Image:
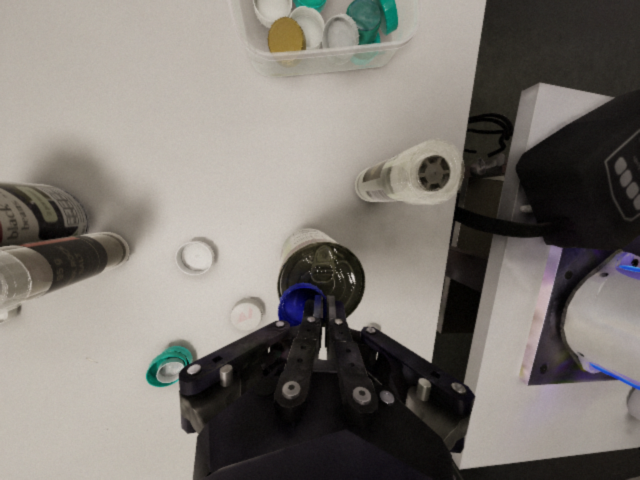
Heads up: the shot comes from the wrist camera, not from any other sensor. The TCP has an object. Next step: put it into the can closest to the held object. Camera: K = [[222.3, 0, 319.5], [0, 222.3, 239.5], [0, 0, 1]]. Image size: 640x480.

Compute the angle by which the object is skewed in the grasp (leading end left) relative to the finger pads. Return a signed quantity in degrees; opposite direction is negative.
10
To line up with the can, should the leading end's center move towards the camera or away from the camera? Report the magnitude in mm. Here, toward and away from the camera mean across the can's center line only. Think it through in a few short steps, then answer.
Leading end at [302, 304], can at [322, 285]
Gap along the axis ≈ 1.6 mm
Pushed straight in, it lands at [302, 303]
Its miss has a component of 10.4 px away from the camera
Scale that way ≈ 1.12 px/mm
Offset = 10.4 / 1.12 = 9.3 mm
=> Towards, 9.3 mm
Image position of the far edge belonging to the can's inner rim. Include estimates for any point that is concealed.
[334, 323]
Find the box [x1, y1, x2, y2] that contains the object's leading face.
[278, 282, 325, 326]
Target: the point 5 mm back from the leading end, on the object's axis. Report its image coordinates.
[303, 307]
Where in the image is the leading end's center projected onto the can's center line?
[323, 286]
